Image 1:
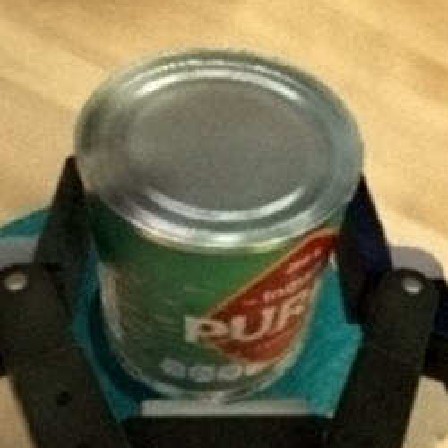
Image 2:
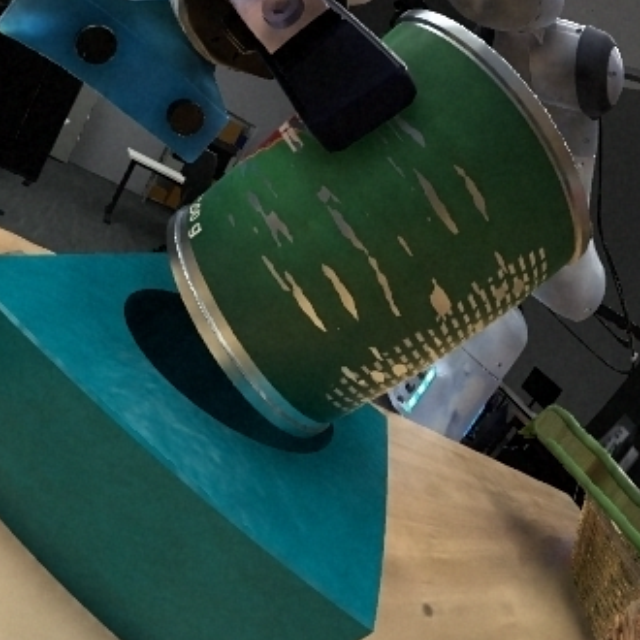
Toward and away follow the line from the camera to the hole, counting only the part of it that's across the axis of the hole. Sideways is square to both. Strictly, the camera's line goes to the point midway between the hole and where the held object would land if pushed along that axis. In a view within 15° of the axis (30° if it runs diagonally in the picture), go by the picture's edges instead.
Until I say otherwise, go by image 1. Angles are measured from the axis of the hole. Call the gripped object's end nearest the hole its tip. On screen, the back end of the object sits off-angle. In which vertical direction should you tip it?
Down

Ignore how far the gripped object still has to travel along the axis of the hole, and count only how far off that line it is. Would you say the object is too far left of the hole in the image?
No

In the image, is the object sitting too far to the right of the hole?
Yes

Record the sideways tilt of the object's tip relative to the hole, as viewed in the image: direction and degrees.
Right, 9°

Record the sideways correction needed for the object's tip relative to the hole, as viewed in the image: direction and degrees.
Left, 9°
